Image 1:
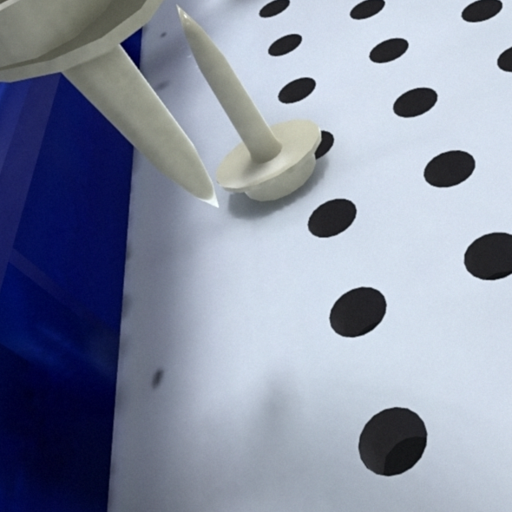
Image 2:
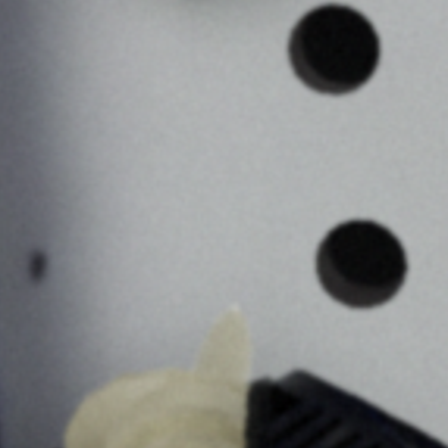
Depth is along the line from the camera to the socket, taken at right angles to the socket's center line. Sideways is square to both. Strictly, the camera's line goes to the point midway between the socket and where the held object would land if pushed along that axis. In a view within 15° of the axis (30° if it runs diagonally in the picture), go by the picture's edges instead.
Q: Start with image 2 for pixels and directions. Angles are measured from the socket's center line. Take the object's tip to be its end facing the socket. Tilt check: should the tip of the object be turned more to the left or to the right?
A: right

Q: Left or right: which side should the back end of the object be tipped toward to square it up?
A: Left

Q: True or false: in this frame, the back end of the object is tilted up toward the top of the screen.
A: False

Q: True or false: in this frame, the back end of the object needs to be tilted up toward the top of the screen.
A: True

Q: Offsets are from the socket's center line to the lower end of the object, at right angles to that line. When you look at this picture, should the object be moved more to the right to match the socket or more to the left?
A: right

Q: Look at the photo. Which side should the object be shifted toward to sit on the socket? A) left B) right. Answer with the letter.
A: B

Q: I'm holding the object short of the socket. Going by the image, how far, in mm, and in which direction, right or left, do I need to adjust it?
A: 9 mm, right

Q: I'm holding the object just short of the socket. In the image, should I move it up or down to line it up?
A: down
